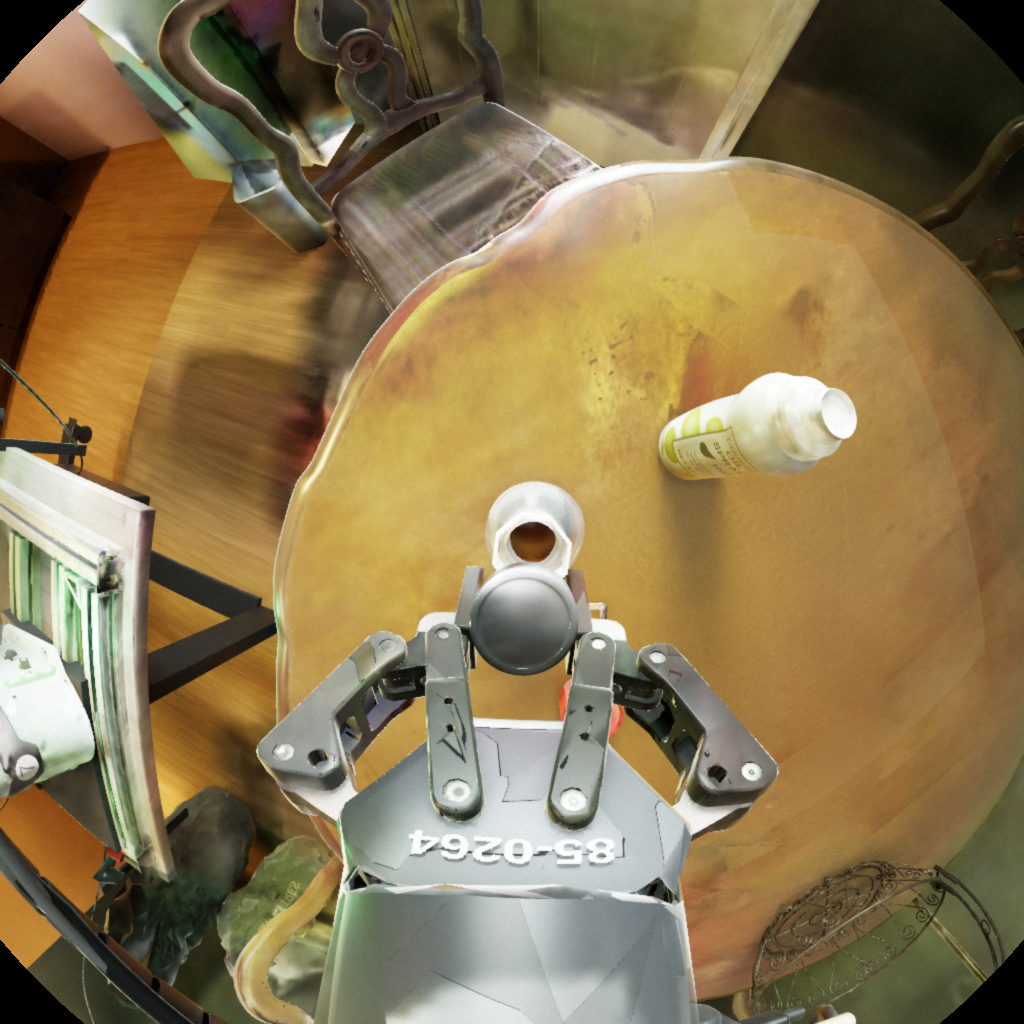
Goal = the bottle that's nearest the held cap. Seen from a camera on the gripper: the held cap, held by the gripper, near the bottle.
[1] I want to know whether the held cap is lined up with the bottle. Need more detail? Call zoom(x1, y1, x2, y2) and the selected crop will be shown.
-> zoom(400, 460, 680, 740)
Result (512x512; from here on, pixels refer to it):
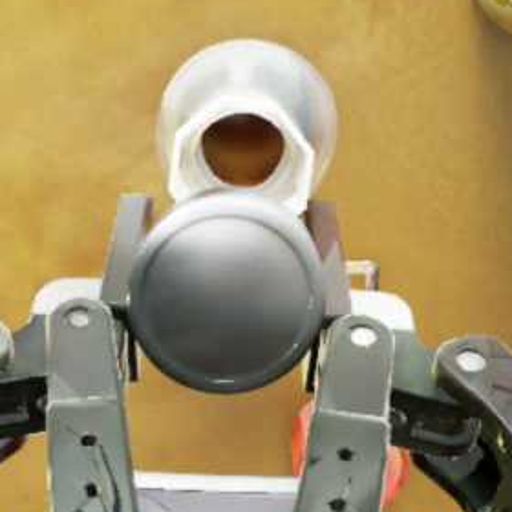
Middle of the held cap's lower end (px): (228,275)
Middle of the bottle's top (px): (240,172)
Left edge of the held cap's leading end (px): (136,273)
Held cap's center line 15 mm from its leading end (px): (226,297)
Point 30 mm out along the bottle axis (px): (241,197)
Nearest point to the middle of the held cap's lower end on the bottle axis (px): (240,179)
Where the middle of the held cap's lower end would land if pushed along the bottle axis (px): (228,262)
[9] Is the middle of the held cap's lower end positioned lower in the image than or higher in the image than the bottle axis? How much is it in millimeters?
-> Lower, 18.8 mm
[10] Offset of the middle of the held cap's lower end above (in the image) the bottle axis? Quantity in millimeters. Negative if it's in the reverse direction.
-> -18.8
